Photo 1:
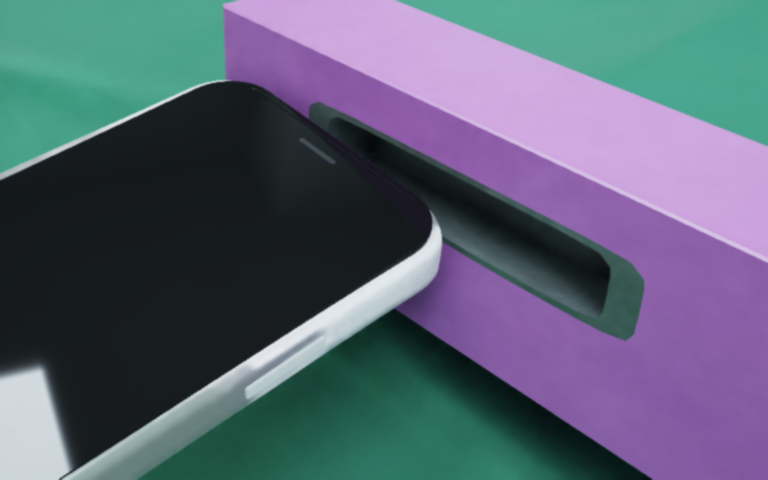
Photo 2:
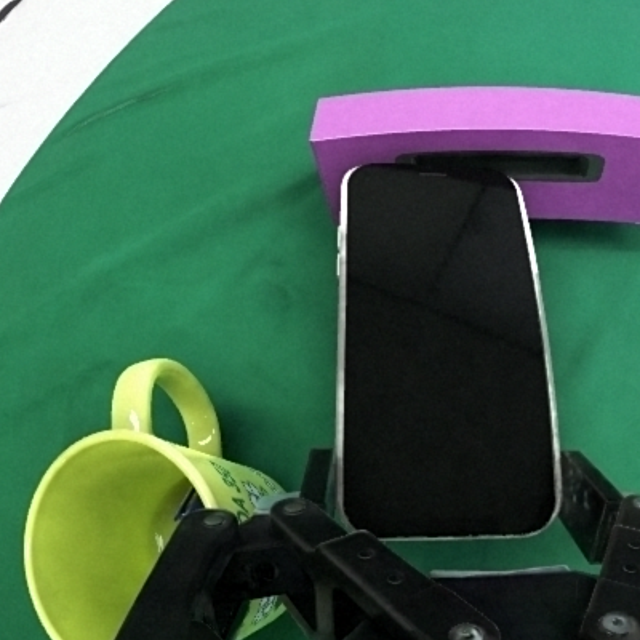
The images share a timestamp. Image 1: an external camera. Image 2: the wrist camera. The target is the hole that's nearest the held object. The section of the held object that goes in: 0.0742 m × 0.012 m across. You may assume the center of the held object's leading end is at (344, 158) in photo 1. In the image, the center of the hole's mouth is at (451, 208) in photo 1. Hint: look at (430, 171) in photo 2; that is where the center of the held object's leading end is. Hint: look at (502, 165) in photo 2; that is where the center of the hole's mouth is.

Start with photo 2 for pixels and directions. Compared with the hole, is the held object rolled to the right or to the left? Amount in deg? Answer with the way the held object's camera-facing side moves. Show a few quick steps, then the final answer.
Across its leading end, its midline runs from (361, 169) to (497, 175)
Matched to the hole, that would run from (362, 176) to (499, 168)
So it's rolled about 9° to the right
Final answer: Right, 9 deg
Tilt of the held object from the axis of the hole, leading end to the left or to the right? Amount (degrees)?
0 deg
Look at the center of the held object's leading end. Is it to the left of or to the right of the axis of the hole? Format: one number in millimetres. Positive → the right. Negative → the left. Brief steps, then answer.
Leading end at (430, 171), hole at (502, 165)
Gap along the axis ≈ 2.0 mm
Pushed straight in, it lands at (430, 168)
Its miss has a component of 71.4 px to the left
Scale that way ≈ 2.34 px/mm
Offset = 71.4 / 2.34 = 30.5 mm
Final answer: -30.5
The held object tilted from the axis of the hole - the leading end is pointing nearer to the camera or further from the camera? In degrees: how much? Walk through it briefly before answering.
If it were straight, the held object would be seen about 38° from end-on
It's seen about 47° from end-on
Its tail end leans 47 - 38 = 9° further from the camera, so its leading end points nearer to the camera
Final answer: Nearer, 9 deg
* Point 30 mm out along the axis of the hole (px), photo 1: (335, 258)
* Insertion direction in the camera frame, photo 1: [0.74, -0.32, 0.59]
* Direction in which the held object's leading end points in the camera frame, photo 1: [0.73, -0.45, 0.52]
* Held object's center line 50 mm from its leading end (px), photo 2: (438, 266)
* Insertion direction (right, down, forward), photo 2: [0.05, -0.93, 0.37]
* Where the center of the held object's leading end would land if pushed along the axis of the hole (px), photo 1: (350, 156)
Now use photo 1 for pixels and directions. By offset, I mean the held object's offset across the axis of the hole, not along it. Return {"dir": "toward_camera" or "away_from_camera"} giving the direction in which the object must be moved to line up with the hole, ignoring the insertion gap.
{"dir": "toward_camera"}
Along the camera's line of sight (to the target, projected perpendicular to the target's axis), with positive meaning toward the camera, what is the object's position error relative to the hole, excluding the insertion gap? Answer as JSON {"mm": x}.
{"mm": -25.1}
